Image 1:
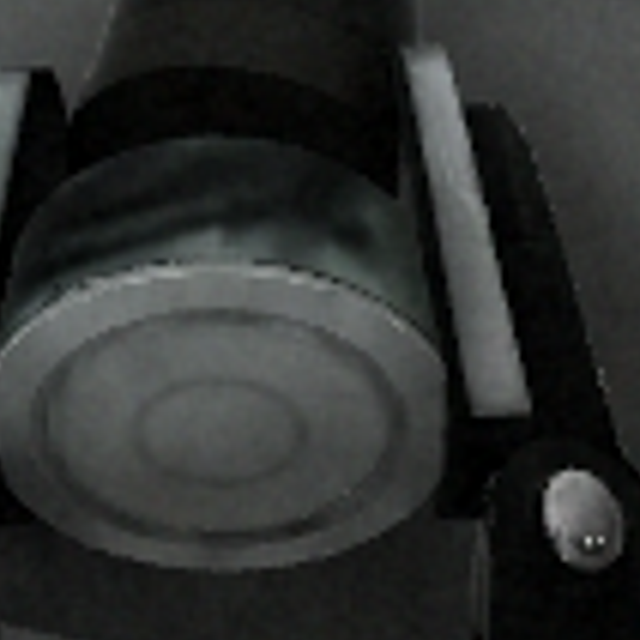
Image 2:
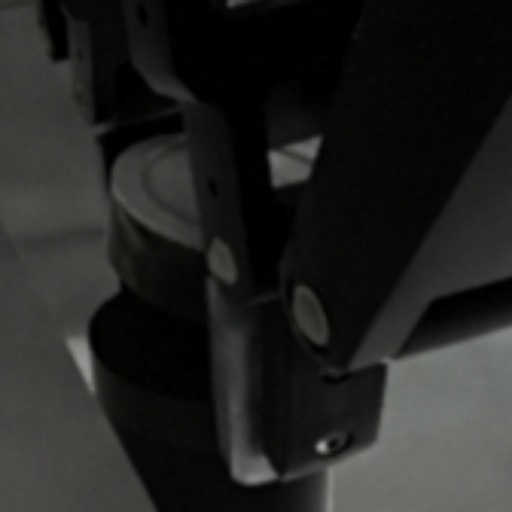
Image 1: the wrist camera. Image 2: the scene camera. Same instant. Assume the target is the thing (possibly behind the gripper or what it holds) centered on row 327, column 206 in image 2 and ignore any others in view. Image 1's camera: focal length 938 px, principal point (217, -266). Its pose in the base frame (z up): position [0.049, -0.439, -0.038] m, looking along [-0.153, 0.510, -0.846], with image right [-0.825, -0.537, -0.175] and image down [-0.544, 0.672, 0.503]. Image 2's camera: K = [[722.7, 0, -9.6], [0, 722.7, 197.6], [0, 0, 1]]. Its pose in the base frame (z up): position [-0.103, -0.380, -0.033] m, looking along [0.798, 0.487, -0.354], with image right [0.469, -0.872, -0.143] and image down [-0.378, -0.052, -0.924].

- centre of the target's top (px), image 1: (238, 190)
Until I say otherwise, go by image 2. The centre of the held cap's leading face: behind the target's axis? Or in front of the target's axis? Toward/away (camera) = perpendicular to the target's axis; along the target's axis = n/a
behind
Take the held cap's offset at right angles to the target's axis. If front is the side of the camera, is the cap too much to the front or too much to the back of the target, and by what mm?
Too much to the back, 1.2 mm.
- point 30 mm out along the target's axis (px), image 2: (199, 161)
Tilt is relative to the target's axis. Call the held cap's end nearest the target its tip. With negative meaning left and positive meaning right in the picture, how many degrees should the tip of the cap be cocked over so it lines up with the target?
10°
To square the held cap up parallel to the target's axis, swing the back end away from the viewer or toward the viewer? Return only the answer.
away
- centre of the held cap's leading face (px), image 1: (220, 291)
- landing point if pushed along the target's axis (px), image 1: (241, 167)
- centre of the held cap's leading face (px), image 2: (229, 252)
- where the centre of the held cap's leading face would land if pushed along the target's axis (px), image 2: (231, 324)
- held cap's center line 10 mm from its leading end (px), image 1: (219, 400)
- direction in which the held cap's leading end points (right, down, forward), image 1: [0.01, -0.40, 0.92]
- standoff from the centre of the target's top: 0.0135 m
